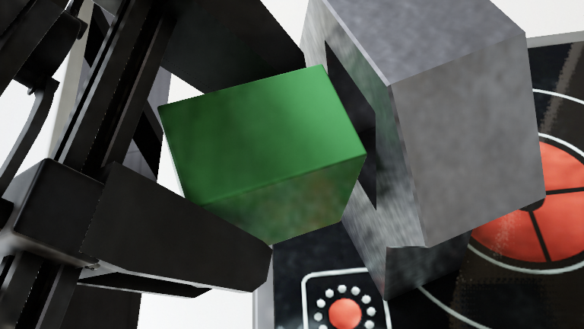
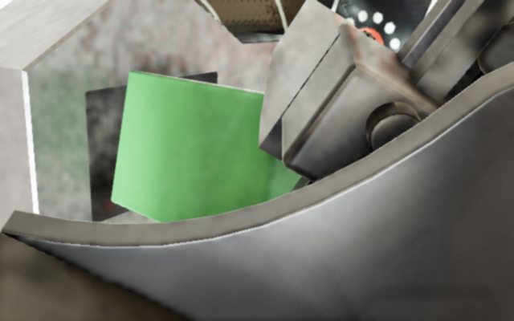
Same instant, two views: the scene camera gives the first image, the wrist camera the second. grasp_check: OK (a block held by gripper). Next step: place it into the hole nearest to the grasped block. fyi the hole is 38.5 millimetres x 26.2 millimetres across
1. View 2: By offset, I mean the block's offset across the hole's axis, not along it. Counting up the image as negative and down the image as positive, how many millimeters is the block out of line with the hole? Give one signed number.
-1.5 mm
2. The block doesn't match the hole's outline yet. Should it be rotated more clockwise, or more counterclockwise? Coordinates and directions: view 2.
It should be rotated more counterclockwise.
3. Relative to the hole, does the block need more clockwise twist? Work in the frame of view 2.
No.
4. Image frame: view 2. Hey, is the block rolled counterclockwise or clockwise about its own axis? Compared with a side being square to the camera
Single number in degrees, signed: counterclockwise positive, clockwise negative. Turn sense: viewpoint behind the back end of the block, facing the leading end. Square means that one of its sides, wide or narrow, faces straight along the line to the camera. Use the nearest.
9
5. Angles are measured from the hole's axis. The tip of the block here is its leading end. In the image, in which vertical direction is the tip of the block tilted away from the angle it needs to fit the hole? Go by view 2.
Up
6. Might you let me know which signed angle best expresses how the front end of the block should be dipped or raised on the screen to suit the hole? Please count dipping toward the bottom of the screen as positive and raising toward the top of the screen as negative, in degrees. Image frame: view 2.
+2°
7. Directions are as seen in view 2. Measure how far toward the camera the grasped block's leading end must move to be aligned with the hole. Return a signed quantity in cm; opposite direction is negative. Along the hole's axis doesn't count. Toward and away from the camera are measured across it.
0.36
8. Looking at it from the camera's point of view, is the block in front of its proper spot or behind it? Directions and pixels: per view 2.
behind
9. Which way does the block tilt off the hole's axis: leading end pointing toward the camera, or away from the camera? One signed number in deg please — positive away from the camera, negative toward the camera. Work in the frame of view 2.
8
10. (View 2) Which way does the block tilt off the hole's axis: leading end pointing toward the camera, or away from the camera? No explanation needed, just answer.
away
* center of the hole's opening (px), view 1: (351, 130)
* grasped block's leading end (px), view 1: (332, 149)
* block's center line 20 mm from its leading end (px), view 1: (257, 171)
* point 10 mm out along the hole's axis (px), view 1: (314, 144)
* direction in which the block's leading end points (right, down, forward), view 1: [0.93, -0.28, 0.23]
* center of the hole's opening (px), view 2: (160, 141)
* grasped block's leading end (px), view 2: (192, 141)
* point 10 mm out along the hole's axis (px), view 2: (196, 149)
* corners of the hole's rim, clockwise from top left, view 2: (84, 91), (217, 71), (217, 178), (92, 224)
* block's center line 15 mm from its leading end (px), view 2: (242, 154)
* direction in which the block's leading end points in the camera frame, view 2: [-0.73, -0.21, 0.66]
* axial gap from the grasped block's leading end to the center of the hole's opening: 0.57 cm
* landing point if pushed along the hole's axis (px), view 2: (173, 136)
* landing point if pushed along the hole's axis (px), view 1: (352, 140)
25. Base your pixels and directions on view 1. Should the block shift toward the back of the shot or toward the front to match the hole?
Toward the front
